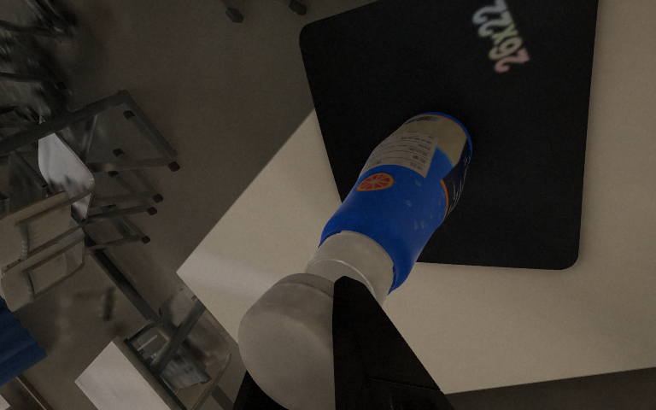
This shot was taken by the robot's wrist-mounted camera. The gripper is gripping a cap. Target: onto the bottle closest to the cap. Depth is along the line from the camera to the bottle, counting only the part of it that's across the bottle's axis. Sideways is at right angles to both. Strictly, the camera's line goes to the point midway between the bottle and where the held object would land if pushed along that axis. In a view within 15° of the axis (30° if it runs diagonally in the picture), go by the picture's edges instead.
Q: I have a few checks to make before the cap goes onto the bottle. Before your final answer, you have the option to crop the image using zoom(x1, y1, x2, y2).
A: zoom(230, 190, 450, 410)
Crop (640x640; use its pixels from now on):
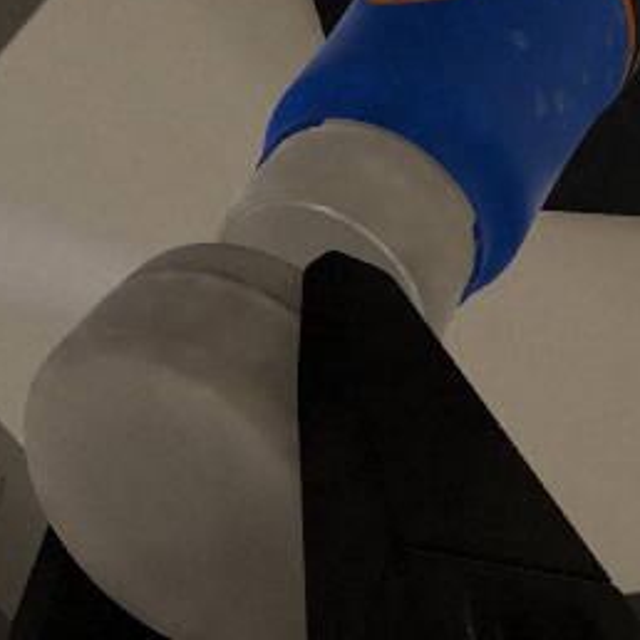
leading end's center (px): (254, 388)
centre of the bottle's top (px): (316, 294)
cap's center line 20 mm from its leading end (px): (166, 506)
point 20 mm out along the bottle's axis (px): (245, 404)
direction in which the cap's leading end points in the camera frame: [0.42, -0.28, 0.86]

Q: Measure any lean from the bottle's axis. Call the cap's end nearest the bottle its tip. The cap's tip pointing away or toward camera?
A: away

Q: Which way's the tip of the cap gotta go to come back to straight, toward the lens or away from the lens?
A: Toward

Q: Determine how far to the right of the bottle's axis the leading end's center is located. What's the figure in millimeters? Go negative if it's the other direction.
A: -0.2

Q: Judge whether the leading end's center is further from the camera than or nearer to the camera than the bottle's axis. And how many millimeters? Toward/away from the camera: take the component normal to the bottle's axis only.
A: further, 2.6 mm
